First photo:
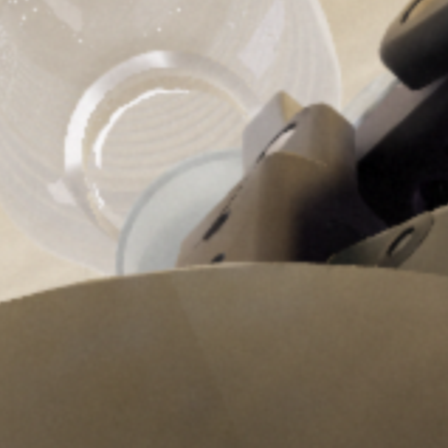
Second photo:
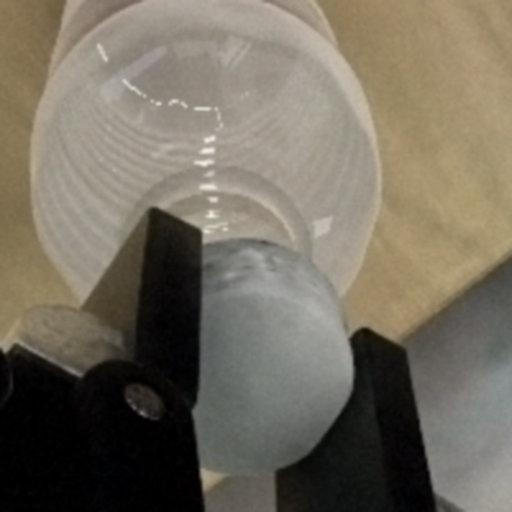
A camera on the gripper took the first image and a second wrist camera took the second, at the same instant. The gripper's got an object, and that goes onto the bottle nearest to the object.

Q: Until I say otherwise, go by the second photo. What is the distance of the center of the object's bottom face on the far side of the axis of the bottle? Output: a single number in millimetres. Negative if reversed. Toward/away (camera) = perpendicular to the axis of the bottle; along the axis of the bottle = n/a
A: -4.5
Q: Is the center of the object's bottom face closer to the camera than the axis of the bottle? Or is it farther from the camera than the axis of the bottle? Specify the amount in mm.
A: Closer, 4.5 mm
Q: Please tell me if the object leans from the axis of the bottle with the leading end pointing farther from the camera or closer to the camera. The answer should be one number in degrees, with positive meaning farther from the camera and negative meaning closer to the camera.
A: 1
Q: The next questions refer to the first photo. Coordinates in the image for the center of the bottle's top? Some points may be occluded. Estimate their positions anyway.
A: [171, 161]
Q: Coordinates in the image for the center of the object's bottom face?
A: [232, 257]
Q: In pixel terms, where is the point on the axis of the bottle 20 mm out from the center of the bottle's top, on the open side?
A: [185, 205]
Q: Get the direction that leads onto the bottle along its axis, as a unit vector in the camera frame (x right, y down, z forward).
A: [-0.07, -0.37, 0.93]
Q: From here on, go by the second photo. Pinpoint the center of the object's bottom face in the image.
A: [237, 342]
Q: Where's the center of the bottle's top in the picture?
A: [215, 270]
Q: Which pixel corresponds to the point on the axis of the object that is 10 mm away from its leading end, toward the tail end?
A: [245, 377]
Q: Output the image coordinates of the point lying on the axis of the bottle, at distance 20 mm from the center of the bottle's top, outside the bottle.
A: [222, 326]
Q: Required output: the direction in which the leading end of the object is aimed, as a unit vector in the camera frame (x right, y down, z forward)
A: [-0.13, -0.45, 0.89]
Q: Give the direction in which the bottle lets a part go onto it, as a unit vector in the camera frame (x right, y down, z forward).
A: [-0.08, -0.47, 0.88]
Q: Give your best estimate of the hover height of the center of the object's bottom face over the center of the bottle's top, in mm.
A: 34.9 mm
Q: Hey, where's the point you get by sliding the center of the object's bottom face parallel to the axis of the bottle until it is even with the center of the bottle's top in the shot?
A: [224, 241]
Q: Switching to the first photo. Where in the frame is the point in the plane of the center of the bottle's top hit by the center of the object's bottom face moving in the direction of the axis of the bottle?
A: [202, 174]
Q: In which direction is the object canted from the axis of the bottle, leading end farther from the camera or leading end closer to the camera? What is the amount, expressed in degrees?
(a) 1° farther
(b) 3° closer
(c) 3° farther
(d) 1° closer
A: b
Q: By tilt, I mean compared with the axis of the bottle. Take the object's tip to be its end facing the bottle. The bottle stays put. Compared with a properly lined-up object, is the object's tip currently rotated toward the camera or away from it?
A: The tip is rotated 3° toward the camera.
